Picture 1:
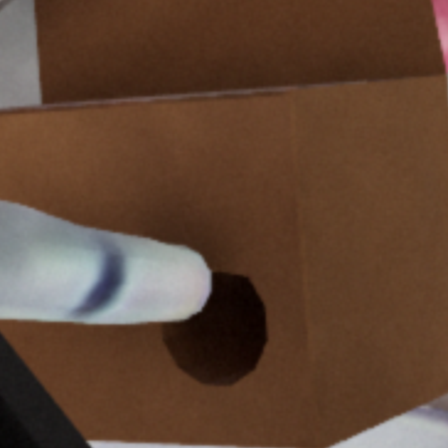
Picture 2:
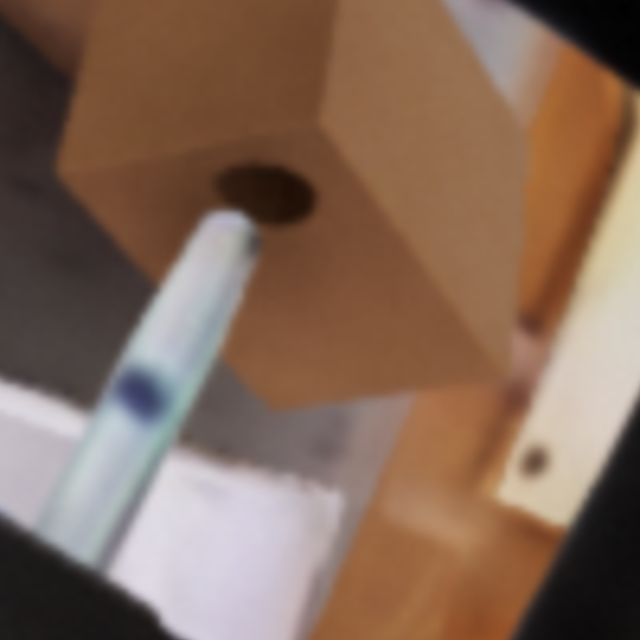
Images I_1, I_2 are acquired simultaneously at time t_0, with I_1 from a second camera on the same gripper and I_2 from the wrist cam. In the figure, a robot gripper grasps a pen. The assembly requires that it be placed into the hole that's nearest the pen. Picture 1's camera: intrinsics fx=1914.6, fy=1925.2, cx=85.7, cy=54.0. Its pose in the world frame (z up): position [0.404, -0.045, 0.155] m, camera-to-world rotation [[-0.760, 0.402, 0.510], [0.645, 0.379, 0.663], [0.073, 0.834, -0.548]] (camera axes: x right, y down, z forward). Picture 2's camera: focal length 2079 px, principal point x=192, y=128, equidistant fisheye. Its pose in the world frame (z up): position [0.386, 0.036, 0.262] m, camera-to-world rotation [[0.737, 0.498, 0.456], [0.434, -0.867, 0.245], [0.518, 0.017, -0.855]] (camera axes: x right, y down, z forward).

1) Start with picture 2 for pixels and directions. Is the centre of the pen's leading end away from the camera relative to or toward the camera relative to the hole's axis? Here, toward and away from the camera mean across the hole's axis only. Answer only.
Away
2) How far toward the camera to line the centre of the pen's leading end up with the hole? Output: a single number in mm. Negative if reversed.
3.6
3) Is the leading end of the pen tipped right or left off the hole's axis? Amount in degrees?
Right, 13 degrees
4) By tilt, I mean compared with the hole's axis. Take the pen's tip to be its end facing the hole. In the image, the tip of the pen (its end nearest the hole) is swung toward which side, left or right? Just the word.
right
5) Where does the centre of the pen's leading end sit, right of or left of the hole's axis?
Left
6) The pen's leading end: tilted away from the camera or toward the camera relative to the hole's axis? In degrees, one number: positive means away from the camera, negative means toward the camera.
3
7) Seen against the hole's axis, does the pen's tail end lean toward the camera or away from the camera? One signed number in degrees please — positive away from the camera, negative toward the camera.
-3
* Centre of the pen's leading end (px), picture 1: x=183, y=283
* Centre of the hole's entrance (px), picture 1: x=212, y=322
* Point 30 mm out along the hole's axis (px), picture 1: x=21, y=379
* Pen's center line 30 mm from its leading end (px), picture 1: x=41, y=266
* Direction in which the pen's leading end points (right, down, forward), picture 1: [0.40, 0.15, 0.90]
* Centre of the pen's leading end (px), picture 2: x=237, y=224
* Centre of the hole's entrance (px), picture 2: x=263, y=195
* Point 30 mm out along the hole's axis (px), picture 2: x=219, y=445
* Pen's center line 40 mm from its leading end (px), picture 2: x=82, y=527
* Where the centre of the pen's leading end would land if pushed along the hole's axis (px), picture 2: x=239, y=210
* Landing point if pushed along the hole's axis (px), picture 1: x=192, y=280
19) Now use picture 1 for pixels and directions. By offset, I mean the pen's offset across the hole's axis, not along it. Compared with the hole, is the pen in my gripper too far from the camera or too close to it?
It's too far from the camera.
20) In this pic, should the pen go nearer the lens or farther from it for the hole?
Nearer
